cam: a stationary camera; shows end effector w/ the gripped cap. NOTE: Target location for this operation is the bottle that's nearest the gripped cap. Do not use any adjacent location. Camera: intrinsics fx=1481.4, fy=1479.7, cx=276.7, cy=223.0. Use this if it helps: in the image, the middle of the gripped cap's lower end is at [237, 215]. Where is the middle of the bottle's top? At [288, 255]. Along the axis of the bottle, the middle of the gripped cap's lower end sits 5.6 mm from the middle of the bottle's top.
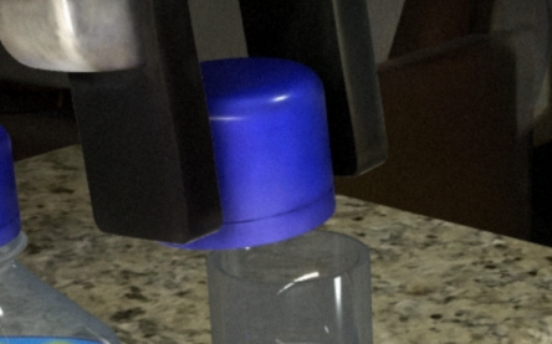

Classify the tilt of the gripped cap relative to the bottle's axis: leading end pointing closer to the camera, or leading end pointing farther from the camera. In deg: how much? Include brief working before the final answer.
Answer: If it were straight, the gripped cap would be seen about 71° from end-on
It's seen about 71° from end-on
Its back end leans 71 - 71 = 0°
=> 0°
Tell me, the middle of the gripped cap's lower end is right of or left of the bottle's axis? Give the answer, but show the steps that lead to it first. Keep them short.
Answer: Leading end at [237, 215], bottle at [288, 255]
Gap along the axis ≈ 5.6 mm
Pushed straight on, it lands at [239, 249]
Its miss has a component of 47.9 px left
Scale that way ≈ 6.46 px/mm
Offset = 47.9 / 6.46 = 7.4 mm
=> Left
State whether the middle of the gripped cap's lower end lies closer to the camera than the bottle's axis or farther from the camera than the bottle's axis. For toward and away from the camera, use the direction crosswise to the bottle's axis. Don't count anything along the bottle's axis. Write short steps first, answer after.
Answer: Leading end at [237, 215], bottle at [288, 255]
Gap along the axis ≈ 5.6 mm
Pushed straight on, it lands at [239, 249]
Its miss has a component of 8.8 px farther from the camera
Scale that way ≈ 2.22 px/mm
Offset = 8.8 / 2.22 = 4.0 mm
=> Farther
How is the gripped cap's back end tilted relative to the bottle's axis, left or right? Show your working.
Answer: Leading end at [237, 215]
20 mm back along its center line: [224, 90]
If it were straight, that would be at [230, 90]
The difference has a component of 6.0 px left
At about 6.65 px/mm, that's 6.0 / 6.65 = 0.9 mm
Its back end leans asin(0.9 / 20) = 3° that way, so its leading end points right
=> Left
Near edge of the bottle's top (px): [291, 286]
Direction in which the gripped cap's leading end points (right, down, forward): [0.09, 0.94, 0.33]
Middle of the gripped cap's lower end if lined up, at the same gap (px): [286, 221]
